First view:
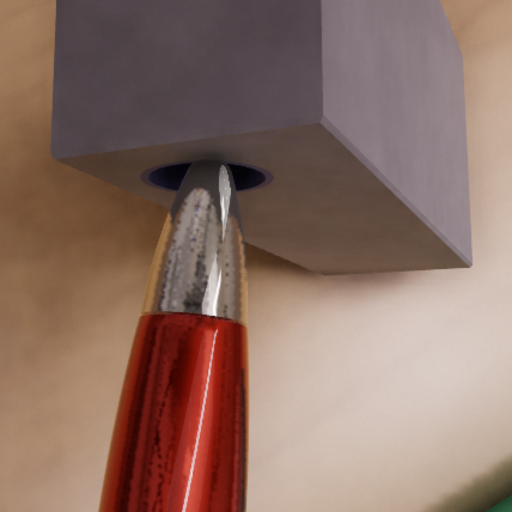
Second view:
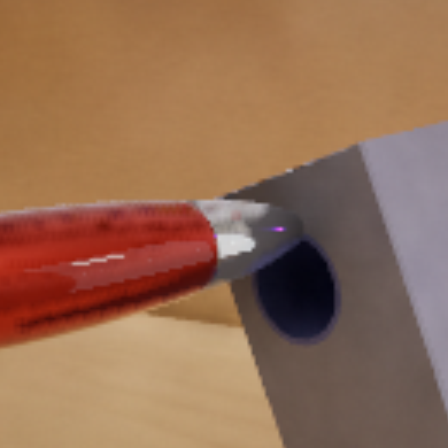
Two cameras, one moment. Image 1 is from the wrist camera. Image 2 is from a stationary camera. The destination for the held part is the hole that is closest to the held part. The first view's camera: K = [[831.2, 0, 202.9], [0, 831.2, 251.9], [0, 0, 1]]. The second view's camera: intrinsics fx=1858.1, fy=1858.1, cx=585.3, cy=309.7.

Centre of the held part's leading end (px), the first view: (210, 164)
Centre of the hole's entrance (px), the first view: (206, 178)
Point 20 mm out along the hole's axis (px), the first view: (205, 372)
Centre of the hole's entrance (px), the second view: (295, 287)
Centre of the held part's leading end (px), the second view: (294, 227)
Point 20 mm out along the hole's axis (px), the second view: (166, 328)
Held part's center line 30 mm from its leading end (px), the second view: (72, 268)
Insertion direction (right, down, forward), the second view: [0.56, -0.23, 0.80]
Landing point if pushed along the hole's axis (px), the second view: (297, 226)
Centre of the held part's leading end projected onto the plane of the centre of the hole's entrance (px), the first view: (210, 159)

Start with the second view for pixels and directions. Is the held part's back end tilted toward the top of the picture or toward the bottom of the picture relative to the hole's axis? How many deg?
Up, 4°

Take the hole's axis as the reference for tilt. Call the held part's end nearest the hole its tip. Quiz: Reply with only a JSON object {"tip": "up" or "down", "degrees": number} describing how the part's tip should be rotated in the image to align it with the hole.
{"tip": "up", "degrees": 4}

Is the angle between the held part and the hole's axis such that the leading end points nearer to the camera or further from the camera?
Nearer

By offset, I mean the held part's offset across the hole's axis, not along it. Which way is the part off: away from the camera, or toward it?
toward

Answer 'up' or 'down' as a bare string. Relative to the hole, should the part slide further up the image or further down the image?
down

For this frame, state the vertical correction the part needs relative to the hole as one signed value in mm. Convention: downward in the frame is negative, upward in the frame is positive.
-7 mm

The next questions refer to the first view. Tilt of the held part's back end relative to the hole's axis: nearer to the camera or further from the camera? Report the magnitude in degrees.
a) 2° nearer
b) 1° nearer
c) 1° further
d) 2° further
a

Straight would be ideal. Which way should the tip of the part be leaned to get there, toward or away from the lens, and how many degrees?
Toward the lens, 2°
